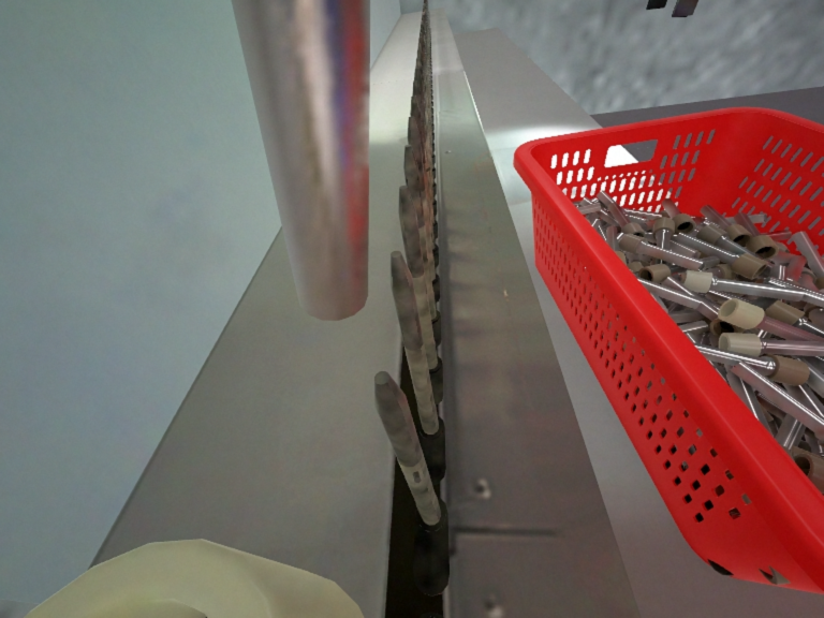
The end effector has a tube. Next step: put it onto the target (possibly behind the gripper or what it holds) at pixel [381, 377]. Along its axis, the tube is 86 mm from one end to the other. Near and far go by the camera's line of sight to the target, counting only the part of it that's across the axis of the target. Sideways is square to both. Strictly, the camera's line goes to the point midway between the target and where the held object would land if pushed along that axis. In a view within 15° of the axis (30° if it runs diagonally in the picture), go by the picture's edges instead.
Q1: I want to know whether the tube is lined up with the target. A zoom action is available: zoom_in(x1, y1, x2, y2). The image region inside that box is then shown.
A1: zoom_in(140, 160, 480, 500)
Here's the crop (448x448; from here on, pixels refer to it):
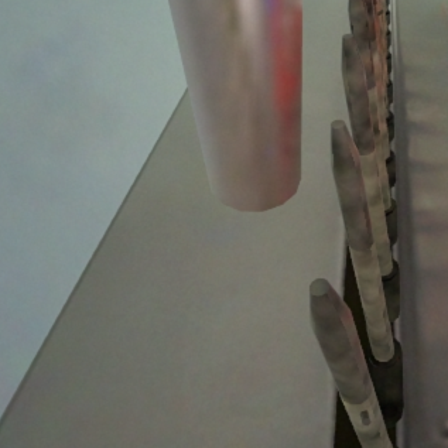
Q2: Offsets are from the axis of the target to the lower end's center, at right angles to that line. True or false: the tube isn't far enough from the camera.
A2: True
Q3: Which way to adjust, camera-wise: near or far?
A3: Far.
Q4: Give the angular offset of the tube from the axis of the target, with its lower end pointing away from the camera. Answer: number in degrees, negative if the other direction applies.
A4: +7
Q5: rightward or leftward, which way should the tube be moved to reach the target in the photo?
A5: rightward
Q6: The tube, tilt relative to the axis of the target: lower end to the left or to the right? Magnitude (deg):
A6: 11° left
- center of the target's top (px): (319, 286)
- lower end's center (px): (255, 177)
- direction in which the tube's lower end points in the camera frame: [-0.11, 0.66, 0.74]
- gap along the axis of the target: 31.3 mm
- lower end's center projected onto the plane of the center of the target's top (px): (305, 296)
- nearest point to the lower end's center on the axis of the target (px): (275, 166)
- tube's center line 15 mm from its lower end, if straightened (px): (215, 80)
